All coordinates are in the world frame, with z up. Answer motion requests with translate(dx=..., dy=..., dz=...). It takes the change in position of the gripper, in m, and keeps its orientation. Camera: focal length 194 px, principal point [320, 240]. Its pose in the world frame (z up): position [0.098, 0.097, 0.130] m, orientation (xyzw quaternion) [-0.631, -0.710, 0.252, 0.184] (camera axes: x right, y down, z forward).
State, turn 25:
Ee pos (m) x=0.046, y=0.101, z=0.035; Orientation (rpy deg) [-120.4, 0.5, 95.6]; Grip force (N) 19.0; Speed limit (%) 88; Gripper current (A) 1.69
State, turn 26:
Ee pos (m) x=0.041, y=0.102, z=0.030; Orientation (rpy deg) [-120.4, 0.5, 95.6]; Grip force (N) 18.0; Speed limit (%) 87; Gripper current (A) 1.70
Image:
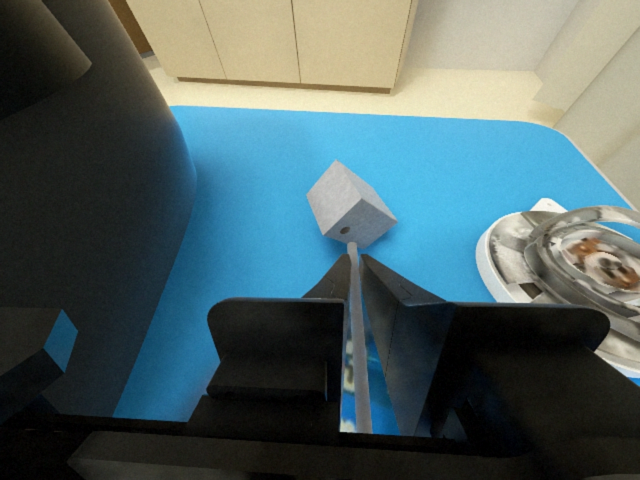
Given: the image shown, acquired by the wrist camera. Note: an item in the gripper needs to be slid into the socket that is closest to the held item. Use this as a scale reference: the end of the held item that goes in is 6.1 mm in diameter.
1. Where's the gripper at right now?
x=0.041, y=0.102, z=0.030

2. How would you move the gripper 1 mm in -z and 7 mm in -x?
translate(dx=-0.007, dy=0.000, dz=-0.001)

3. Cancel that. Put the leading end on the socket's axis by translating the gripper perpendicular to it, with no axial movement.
translate(dx=0.000, dy=-0.001, dz=0.004)
